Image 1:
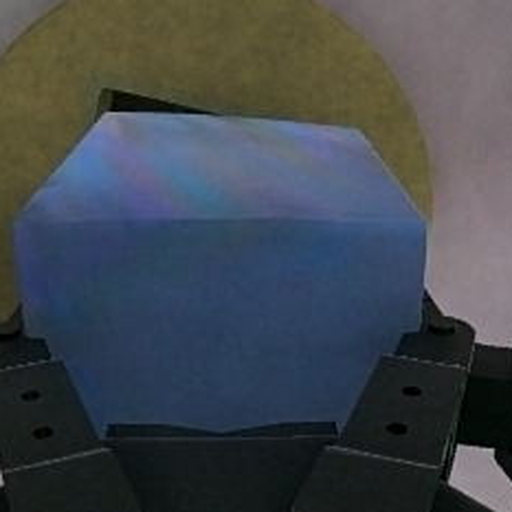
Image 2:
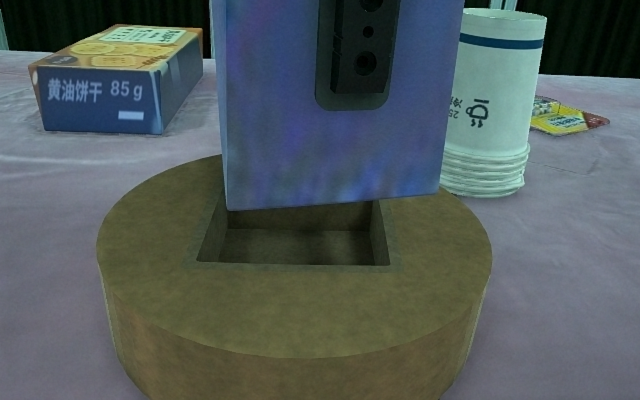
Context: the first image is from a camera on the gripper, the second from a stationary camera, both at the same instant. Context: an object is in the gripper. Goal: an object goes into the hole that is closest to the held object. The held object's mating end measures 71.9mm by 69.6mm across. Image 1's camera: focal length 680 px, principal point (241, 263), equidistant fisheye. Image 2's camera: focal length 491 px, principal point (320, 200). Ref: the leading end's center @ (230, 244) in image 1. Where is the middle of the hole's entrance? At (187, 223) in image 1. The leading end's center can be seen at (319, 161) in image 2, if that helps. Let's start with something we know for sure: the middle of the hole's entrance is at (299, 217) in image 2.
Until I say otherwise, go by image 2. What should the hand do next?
Twist the object 11.3° clockwise, as seen from its tail end. Shift the object 7 mm to the left and 13 mm further from the camera. Then push it straight in.
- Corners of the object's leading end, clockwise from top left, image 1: (103, 111), (367, 121), (341, 362), (109, 354)
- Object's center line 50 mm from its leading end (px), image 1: (229, 328)
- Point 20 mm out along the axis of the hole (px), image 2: (300, 174)
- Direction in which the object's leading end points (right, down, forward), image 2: [-0.04, 0.88, 0.47]
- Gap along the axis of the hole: 32 mm
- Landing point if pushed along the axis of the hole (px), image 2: (314, 233)
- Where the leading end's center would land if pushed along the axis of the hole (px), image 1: (230, 212)
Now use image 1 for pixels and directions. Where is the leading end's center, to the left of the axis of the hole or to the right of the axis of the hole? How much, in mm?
Right, 13 mm
